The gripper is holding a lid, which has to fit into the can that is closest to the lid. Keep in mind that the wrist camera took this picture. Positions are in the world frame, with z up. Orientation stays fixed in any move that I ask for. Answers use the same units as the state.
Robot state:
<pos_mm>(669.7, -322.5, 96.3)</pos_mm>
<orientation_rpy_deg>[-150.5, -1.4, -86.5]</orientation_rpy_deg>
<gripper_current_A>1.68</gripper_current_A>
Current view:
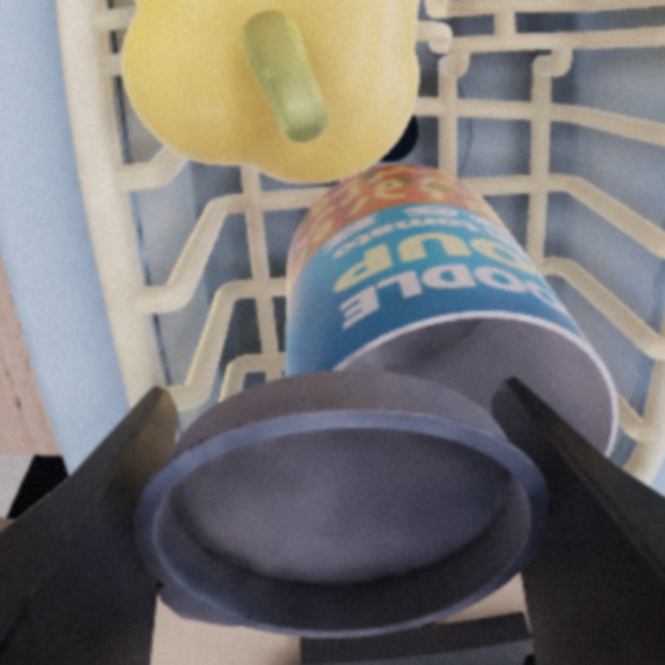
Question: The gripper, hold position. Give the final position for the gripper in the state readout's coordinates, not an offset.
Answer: (669.7, -322.5, 96.3)

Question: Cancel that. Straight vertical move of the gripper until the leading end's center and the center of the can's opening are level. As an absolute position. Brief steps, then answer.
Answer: Now at (669.7, -322.5, 96.3)
Move by (0.0, 0.0, -6.2)
x: 669.7 + 0.0 = 669.7
y: -322.5 + 0.0 = -322.5
z: 96.3 - 6.2 = 90.1
Final answer: (669.7, -322.5, 90.1)
